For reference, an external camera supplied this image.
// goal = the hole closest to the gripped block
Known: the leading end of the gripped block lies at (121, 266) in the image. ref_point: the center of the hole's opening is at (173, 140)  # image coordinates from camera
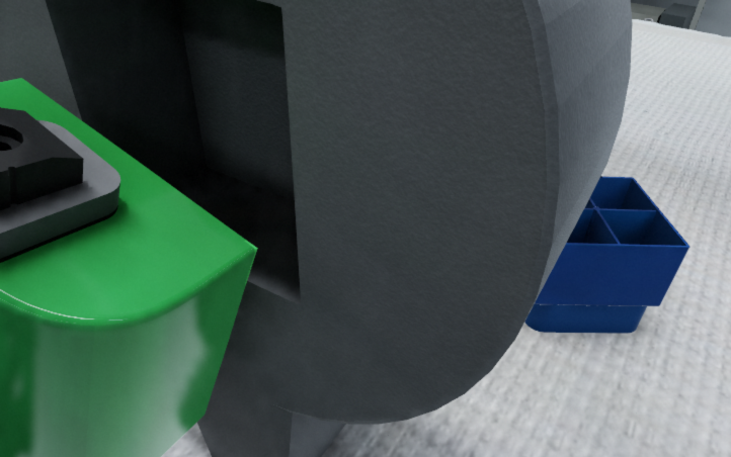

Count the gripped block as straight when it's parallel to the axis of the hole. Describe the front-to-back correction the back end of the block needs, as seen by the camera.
Leaning away from the camera
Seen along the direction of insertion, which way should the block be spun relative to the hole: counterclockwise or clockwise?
It should be spun counterclockwise.
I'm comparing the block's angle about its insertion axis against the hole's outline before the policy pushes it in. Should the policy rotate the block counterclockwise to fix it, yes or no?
Yes.
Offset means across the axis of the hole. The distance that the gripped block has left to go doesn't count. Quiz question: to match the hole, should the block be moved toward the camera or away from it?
Toward it
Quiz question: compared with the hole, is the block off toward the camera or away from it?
Away from it
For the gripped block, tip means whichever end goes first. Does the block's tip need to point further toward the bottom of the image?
No
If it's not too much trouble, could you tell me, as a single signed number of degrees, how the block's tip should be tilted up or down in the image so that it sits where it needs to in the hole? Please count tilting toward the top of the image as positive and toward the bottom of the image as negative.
+2.2°
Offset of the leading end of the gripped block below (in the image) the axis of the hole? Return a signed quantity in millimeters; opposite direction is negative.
18.7
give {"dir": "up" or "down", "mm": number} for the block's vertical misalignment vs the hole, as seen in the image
{"dir": "down", "mm": 18.7}
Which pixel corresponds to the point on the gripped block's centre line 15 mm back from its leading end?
(62, 300)
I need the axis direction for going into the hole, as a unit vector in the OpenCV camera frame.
[0.50, -0.49, 0.71]
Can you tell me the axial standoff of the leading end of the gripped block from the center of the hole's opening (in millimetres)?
15.2
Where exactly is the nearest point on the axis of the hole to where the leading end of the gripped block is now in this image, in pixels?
(112, 167)
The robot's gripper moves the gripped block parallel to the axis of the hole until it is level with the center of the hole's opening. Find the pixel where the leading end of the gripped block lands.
(172, 234)
